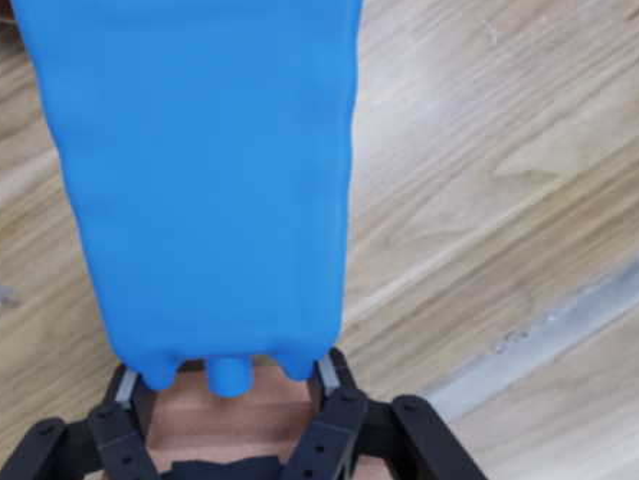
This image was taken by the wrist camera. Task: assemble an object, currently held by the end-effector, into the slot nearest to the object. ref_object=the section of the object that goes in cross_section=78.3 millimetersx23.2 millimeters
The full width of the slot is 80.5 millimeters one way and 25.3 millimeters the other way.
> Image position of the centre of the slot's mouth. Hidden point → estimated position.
(234, 424)
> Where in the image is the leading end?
(230, 383)
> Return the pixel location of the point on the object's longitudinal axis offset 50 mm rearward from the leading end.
(219, 274)
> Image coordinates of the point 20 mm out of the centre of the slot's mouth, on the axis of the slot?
(231, 391)
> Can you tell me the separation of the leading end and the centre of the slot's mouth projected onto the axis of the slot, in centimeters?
2.58 cm
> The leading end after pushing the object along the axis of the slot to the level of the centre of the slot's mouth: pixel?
(234, 427)
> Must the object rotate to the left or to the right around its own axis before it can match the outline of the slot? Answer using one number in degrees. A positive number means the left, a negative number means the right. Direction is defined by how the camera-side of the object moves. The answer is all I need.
-2
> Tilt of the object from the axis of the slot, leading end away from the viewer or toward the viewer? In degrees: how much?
Toward, 1 degree
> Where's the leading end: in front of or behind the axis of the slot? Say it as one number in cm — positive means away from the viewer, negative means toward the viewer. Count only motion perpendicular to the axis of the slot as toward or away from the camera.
-0.18
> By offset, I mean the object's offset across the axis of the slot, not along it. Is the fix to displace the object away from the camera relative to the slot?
Yes
